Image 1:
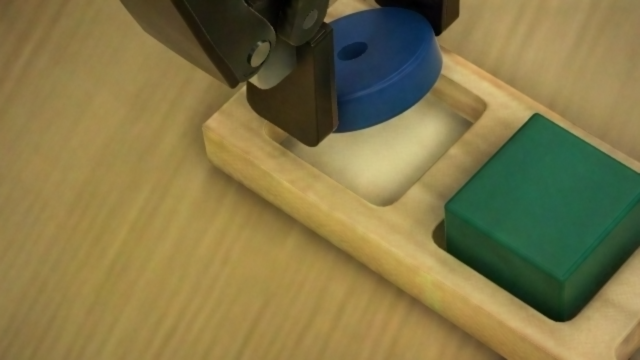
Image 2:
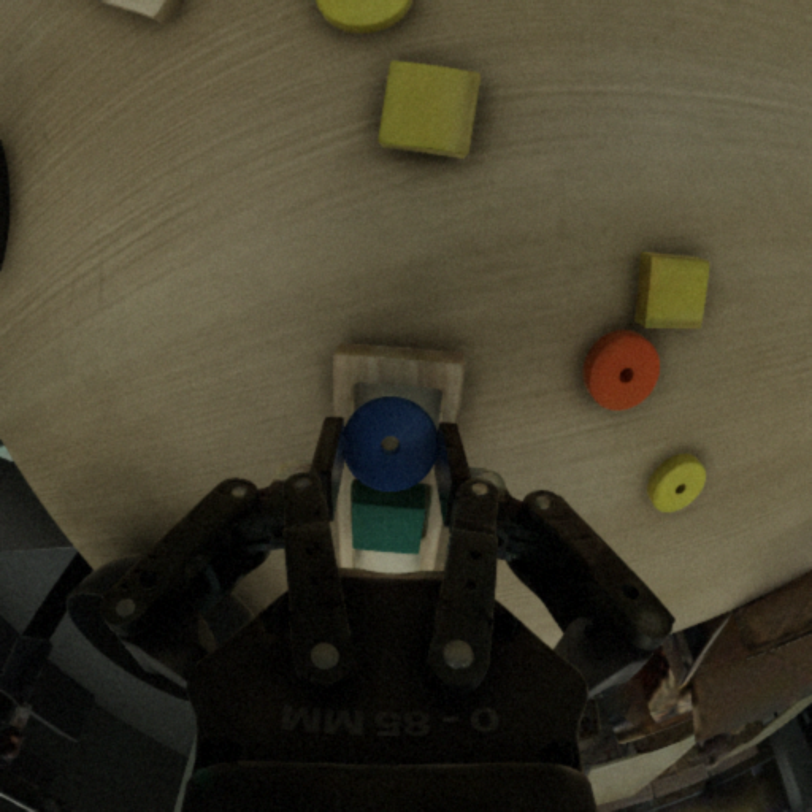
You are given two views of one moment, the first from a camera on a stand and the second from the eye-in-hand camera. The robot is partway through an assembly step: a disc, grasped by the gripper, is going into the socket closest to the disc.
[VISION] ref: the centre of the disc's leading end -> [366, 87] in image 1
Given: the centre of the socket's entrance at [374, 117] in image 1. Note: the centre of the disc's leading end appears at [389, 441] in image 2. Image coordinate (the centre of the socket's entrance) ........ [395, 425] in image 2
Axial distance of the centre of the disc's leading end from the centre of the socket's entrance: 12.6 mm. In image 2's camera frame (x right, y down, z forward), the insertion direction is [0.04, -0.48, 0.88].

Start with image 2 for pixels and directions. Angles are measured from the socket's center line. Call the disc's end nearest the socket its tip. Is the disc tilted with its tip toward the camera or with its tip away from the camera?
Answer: It's tilted 24.2° with its tip away from the camera.
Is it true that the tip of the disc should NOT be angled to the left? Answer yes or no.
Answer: yes
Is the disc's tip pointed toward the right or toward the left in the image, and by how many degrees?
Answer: Toward the left, 2.7°
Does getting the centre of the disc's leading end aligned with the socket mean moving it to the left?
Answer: no
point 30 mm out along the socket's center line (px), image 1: [367, 34]
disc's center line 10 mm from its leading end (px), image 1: [352, 51]
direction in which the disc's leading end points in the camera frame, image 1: [0.33, 0.78, 0.52]
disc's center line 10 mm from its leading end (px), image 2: [390, 445]
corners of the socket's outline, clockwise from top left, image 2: [350, 381], [446, 388], [436, 465], [350, 458]
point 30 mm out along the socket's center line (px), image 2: [391, 467]
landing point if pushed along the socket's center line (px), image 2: [391, 425]
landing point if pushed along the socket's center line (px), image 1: [369, 121]
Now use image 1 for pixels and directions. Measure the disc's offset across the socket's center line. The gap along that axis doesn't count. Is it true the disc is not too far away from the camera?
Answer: Yes
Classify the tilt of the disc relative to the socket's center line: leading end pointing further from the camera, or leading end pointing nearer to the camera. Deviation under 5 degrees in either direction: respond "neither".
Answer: nearer
